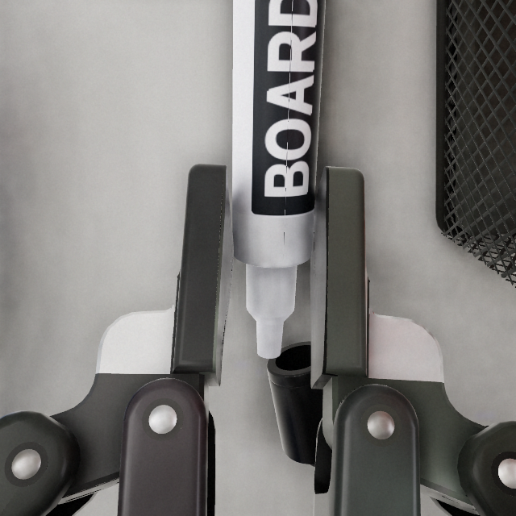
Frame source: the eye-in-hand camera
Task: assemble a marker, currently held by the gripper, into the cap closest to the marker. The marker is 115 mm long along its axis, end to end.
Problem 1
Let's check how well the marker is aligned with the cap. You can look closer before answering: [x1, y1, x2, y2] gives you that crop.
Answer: [150, 190, 380, 420]
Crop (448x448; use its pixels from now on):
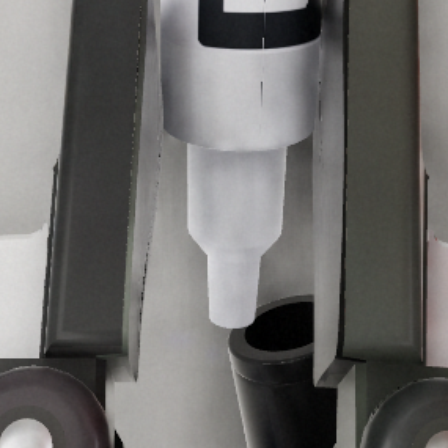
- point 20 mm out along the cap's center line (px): (249,171)
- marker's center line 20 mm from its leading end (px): (236,161)
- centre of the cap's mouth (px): (289,325)
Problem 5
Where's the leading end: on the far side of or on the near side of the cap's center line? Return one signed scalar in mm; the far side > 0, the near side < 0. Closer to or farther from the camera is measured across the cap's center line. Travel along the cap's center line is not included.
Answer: -2
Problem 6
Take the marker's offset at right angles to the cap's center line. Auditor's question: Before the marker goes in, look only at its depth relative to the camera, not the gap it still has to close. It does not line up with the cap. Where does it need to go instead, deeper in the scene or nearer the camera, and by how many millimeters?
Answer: Deeper in the scene, 2 mm
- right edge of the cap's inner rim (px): (335,313)
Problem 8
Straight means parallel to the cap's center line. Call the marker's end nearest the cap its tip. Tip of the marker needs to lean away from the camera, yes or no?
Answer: No
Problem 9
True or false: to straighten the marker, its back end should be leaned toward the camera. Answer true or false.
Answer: false
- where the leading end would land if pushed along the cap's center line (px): (238,348)
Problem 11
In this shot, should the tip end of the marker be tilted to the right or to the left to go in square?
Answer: It should be tilted to the right.
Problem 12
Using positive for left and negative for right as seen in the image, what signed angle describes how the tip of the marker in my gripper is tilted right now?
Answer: 15.3°
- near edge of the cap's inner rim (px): (297,348)
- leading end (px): (231,324)
